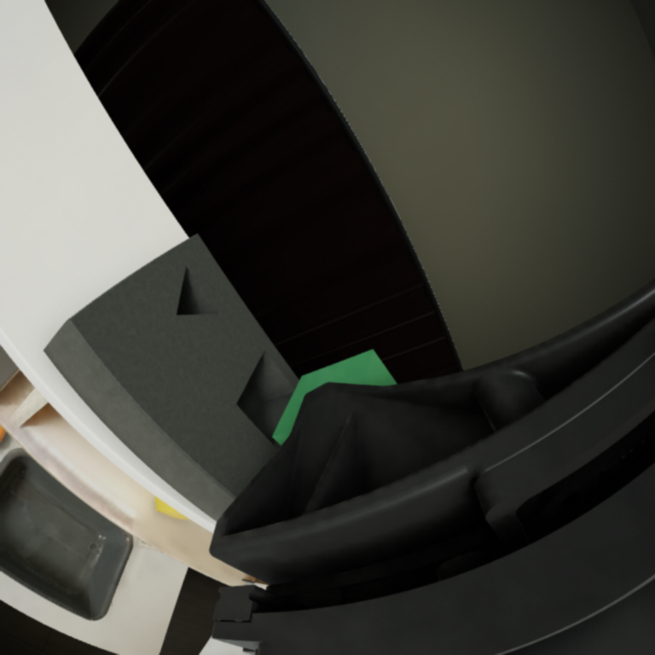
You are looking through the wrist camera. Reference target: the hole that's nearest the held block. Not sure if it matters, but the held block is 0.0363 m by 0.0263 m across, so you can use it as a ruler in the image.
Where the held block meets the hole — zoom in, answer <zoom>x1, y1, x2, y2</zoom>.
<zoom>140, 270, 440, 570</zoom>
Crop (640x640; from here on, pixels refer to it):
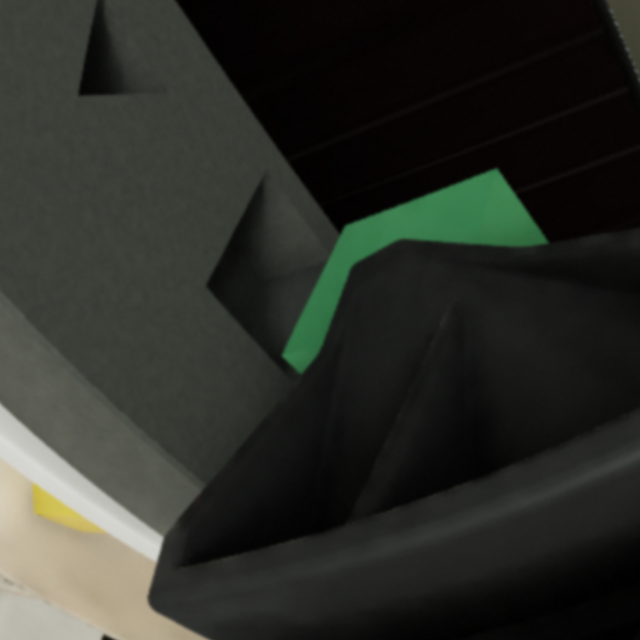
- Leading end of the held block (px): (354, 327)
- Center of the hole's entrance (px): (277, 270)
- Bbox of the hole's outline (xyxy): [205, 169, 332, 380]
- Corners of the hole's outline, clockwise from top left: (266, 169), (332, 258), (291, 380), (205, 286)
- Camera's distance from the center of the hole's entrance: 15.8 cm
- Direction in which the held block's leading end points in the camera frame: [-0.78, 0.36, 0.52]

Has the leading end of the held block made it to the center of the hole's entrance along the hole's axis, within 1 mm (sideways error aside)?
No
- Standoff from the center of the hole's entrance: 17.0 mm
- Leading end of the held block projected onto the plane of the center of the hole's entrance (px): (290, 342)

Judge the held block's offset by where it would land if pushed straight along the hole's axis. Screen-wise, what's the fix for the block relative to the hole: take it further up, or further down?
Take it further up on the screen.

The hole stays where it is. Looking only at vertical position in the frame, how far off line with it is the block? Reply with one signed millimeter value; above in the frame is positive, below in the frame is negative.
-16.4 mm

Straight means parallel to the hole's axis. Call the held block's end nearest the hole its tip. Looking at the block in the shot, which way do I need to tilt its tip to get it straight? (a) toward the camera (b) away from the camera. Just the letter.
a

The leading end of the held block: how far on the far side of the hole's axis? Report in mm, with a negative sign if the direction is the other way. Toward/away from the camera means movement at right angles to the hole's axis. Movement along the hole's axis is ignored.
-2.8

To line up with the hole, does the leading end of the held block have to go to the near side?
No
